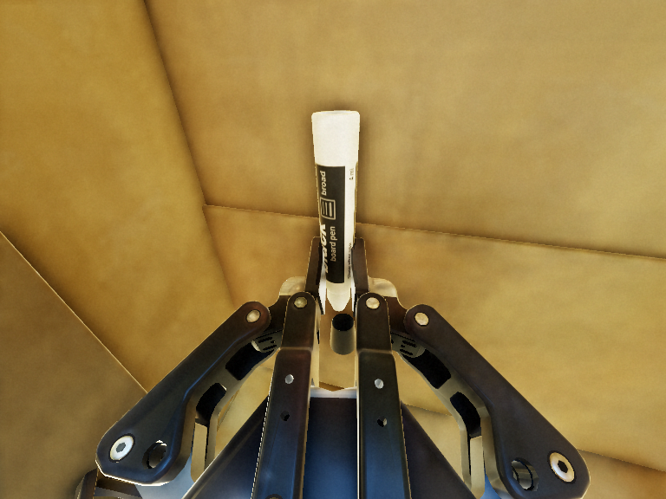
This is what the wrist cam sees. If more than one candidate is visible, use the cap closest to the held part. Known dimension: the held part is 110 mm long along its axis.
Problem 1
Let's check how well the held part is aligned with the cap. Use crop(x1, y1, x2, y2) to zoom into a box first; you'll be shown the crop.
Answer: crop(270, 240, 390, 360)
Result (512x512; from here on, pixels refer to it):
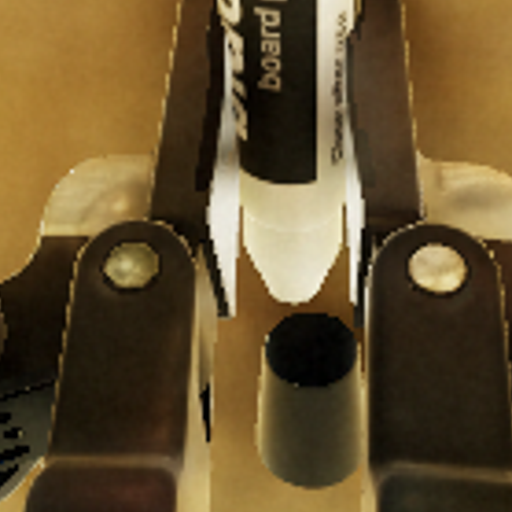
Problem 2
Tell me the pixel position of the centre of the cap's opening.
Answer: (311, 349)
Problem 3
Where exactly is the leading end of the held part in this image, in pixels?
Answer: (293, 282)
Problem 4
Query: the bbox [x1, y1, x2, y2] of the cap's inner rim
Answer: [265, 313, 357, 388]
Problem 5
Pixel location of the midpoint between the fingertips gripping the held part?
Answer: (291, 39)
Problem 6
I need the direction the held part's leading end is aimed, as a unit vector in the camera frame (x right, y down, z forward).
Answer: [0.03, 0.82, 0.58]
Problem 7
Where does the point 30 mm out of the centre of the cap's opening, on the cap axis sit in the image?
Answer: (310, 210)
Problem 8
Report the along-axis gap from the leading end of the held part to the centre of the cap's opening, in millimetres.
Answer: 12.8 mm
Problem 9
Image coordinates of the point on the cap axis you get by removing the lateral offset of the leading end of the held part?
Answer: (310, 293)
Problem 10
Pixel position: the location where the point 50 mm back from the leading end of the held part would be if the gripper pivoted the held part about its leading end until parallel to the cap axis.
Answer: (288, 5)
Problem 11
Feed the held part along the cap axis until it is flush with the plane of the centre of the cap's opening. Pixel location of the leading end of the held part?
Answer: (294, 337)
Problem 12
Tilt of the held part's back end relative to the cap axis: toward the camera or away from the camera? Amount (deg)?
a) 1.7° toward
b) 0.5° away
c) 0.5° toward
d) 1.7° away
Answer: a
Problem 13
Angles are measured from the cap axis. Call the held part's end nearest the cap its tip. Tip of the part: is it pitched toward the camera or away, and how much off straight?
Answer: Away, 1.7°
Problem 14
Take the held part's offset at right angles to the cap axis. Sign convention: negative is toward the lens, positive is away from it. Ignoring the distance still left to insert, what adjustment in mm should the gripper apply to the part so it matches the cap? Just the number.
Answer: -2.3
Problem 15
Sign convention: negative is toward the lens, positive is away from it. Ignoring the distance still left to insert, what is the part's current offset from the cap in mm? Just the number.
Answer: 2.3
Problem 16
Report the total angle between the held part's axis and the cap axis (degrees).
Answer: 1.7°
